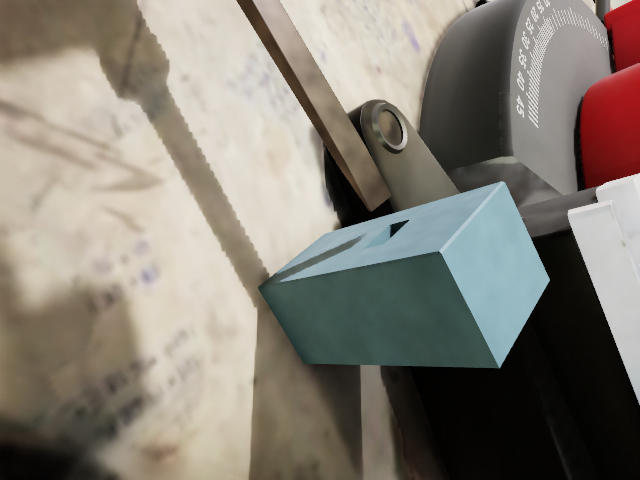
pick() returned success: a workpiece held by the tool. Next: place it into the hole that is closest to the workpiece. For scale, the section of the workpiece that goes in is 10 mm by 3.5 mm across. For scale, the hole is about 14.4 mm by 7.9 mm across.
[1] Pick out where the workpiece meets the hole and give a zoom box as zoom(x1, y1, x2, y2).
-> zoom(270, 60, 480, 270)
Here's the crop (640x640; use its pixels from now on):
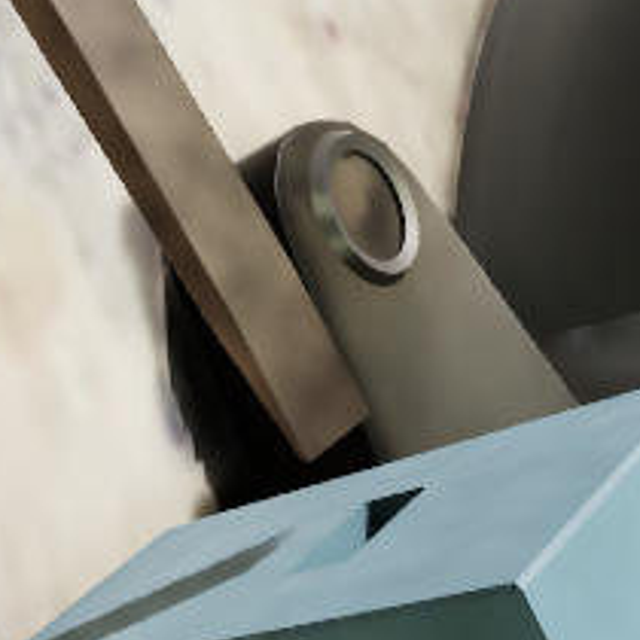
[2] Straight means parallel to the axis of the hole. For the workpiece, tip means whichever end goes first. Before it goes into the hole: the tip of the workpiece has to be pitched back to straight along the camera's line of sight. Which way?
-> Away from the lens
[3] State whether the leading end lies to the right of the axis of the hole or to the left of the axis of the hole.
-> right
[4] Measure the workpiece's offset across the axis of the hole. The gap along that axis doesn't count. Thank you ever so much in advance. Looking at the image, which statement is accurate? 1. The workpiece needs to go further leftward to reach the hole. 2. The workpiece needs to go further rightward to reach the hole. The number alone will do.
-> 1
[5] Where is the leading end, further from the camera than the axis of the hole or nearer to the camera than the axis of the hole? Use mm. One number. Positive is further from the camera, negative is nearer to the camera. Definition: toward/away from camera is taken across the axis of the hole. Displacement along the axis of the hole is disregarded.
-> +7
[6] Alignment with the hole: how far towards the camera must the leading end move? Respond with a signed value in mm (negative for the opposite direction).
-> +7
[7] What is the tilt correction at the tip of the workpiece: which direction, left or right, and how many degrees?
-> Left, 3°
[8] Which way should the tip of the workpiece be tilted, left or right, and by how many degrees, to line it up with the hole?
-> Left, 3 degrees
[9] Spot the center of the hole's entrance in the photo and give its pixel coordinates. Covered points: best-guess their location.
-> (357, 530)
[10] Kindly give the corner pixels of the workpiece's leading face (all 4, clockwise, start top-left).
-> (304, 464), (366, 415), (372, 413), (309, 462)
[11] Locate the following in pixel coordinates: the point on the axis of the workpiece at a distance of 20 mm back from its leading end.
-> (229, 258)
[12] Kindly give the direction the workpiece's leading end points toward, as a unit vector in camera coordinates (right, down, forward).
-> [0.53, 0.84, 0.14]
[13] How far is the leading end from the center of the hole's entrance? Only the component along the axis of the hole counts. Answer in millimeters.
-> 7 mm
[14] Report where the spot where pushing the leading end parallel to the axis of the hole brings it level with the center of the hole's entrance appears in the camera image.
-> (371, 500)
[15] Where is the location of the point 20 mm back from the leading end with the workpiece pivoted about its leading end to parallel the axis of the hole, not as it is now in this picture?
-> (240, 252)
